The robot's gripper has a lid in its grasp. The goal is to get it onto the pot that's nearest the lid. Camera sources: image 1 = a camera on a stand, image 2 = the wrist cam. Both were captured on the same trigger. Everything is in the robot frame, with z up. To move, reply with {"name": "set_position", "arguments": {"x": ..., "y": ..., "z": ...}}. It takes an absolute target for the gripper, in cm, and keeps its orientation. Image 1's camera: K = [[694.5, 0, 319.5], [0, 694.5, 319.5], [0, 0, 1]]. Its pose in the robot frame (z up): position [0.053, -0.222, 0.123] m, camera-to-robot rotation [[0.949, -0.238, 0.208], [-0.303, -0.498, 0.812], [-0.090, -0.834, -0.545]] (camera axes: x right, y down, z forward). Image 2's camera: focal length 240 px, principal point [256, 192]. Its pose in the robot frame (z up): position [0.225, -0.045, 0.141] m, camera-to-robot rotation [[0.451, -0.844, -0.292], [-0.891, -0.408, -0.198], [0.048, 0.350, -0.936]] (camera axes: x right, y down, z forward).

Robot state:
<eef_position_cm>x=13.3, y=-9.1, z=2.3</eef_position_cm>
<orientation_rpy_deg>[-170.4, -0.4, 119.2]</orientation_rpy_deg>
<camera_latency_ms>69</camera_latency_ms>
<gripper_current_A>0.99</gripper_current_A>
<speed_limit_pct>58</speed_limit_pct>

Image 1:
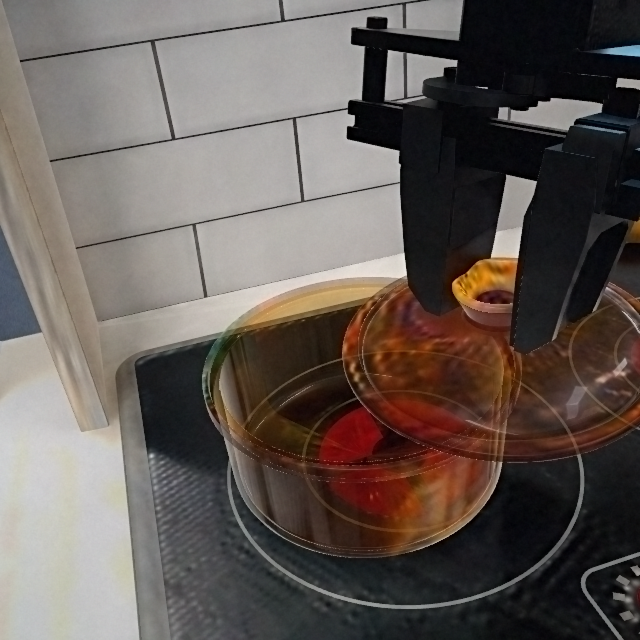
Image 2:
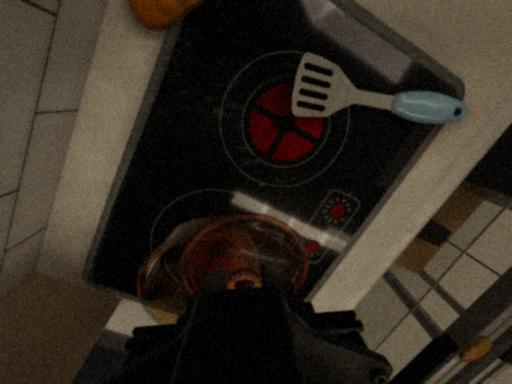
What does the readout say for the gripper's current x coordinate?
13.3

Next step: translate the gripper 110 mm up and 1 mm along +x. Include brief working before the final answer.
Now at x=13.3, y=-9.1, z=2.3
Move by x=0.1, y=0.0, z=11.0
x: 13.3 + 0.1 = 13.4
y: -9.1 + 0.0 = -9.1
z: 2.3 + 11.0 = 13.3
Answer: {"name": "set_position", "arguments": {"x": 13.4, "y": -9.1, "z": 13.3}}

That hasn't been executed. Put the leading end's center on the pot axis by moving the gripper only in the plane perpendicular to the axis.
{"name": "set_position", "arguments": {"x": 9.9, "y": -7.4, "z": 2.3}}
